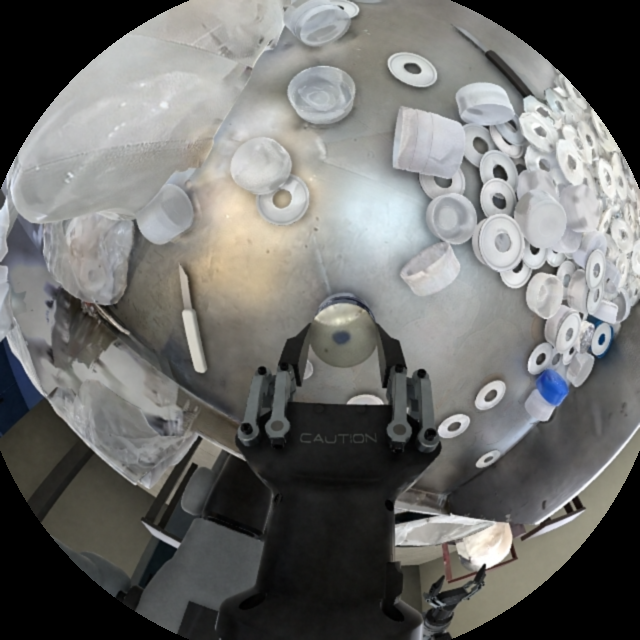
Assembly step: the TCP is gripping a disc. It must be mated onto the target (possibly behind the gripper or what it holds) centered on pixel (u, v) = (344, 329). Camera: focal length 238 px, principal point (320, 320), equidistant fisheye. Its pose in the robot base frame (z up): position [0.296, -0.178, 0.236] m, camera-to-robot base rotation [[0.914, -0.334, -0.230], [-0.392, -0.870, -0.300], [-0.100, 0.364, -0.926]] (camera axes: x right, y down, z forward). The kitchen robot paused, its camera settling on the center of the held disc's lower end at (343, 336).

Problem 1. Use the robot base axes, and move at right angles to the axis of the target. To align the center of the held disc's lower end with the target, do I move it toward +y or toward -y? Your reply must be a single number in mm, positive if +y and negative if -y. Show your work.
Move to the right ≈ 0.3 mm, along [0.93, -0.37, 0.00]
Move further from the camera ≈ 6.0 mm, along [-0.37, -0.93, 0.00]
y: 0.3 × -0.37 + 6.0 × -0.93 = -5.7 mm
Answer: -5.7
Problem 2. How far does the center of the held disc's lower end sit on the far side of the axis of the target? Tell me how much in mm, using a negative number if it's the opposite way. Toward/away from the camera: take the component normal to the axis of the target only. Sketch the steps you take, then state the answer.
Leading end at (343, 336), target at (344, 329)
Gap along the axis ≈ 28.4 mm
Pushed straight on, it lands at (343, 323)
Its miss has a component of 5.9 px nearer to the camera
Scale that way ≈ 0.98 px/mm
Offset = 5.9 / 0.98 = 6.0 mm
Answer: -6.0
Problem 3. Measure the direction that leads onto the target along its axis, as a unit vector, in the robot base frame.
[0.00, 0.00, -1.00]
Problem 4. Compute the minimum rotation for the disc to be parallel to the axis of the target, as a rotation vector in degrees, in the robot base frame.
[3, -1, 0]
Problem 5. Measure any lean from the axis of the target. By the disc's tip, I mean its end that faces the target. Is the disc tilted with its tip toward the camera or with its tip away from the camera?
It's tilted 4° with its tip away from the camera.
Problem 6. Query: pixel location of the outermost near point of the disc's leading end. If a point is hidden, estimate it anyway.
(344, 302)
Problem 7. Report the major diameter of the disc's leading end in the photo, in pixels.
68
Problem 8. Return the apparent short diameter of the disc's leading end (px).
63
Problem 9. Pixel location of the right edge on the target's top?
(376, 330)
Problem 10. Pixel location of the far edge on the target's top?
(343, 357)
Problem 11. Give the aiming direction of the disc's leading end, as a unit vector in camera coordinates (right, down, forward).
[0.11, -0.31, 0.95]
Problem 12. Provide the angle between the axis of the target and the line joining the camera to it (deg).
24
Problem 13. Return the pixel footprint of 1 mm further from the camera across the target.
1.0
